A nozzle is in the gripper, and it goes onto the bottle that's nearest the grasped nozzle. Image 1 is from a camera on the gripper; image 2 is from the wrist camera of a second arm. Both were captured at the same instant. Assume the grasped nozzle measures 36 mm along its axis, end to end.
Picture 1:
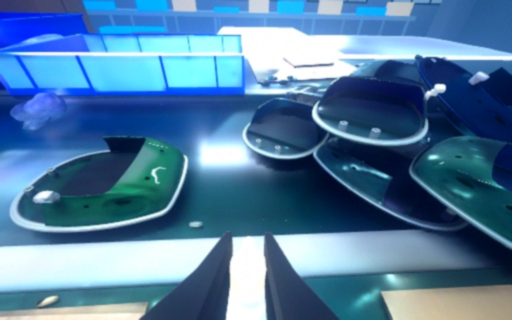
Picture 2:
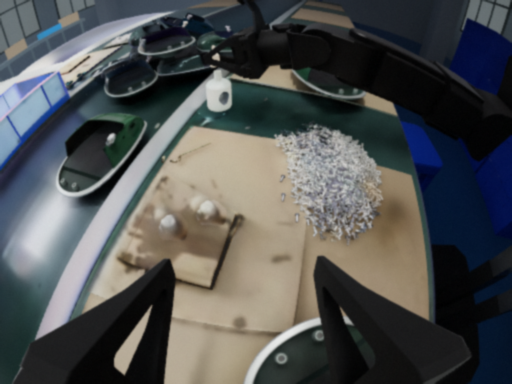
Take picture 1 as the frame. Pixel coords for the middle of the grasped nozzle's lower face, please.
(247, 283)

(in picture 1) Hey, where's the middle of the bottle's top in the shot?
(251, 297)

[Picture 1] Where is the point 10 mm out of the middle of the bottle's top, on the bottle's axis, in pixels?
(251, 289)

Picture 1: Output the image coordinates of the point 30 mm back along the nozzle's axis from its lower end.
(246, 248)

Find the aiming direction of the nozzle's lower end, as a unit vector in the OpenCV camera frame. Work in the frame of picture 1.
[-0.01, 0.83, 0.57]

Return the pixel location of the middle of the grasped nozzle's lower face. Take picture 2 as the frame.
(215, 65)

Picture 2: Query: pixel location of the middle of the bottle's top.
(217, 71)

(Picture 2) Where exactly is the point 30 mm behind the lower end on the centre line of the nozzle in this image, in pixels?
(213, 49)

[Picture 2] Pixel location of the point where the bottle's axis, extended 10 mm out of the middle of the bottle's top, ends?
(217, 66)

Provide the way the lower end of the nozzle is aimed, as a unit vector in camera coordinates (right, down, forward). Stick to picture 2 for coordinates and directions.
[0.04, 0.62, 0.79]

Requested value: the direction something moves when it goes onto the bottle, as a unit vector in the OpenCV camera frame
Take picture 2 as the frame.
[-0.02, 0.61, 0.79]

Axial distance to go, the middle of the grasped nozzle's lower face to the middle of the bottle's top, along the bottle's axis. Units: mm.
11.7 mm

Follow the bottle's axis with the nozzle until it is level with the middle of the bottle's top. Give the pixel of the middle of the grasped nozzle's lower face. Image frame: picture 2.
(215, 71)

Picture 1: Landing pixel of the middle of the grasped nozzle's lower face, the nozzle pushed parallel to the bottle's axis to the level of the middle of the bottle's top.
(248, 293)

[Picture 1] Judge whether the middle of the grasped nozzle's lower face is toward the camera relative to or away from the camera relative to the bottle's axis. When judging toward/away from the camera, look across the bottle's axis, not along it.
Away

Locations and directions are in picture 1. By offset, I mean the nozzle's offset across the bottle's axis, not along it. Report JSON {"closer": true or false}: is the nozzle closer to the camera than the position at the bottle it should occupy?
{"closer": false}

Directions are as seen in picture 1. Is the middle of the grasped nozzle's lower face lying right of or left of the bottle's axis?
Left

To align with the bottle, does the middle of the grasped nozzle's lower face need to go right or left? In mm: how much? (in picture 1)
Right, 2.0 mm

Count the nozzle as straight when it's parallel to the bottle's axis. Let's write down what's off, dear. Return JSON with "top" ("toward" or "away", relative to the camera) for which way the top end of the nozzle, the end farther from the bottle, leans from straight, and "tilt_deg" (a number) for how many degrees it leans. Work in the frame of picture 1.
{"top": "away", "tilt_deg": 3}
